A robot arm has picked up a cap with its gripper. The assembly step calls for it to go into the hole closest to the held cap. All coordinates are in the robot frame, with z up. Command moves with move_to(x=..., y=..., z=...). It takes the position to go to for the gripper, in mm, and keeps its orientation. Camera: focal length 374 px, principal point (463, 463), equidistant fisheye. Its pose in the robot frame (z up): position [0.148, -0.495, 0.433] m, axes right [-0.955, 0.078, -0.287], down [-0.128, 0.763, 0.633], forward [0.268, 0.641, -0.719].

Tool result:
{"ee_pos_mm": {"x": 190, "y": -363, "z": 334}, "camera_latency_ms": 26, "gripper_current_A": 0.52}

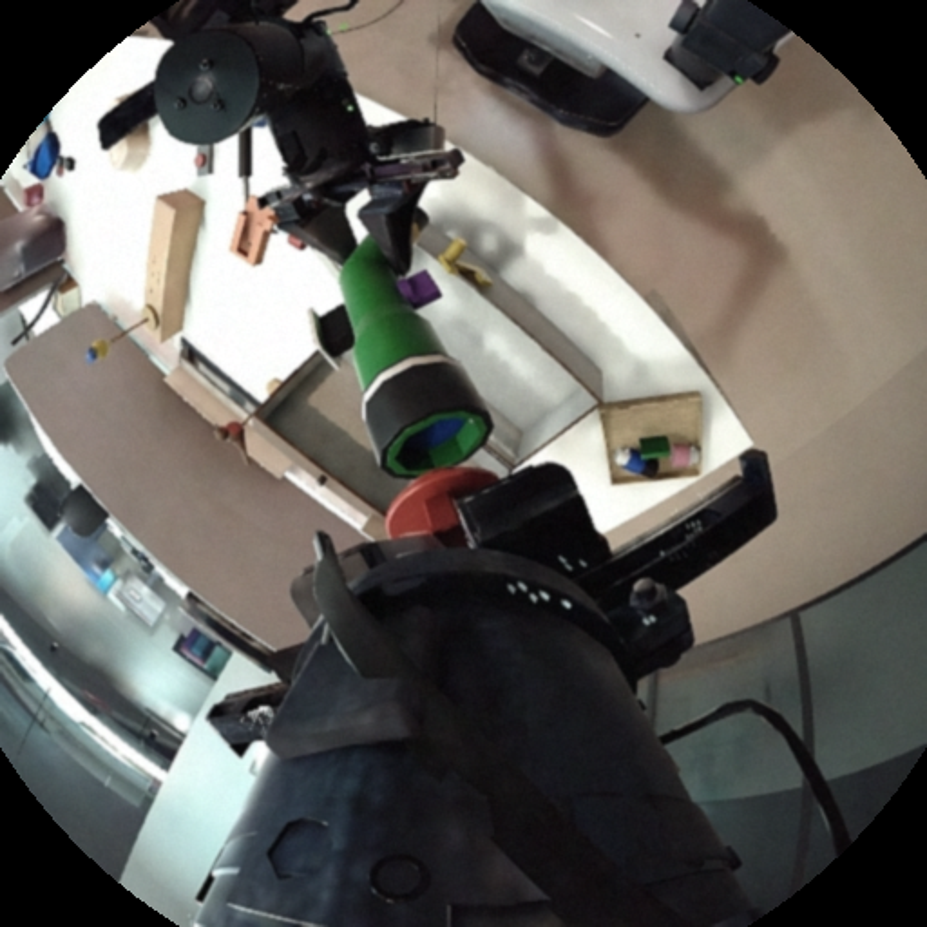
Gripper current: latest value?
0.52 A
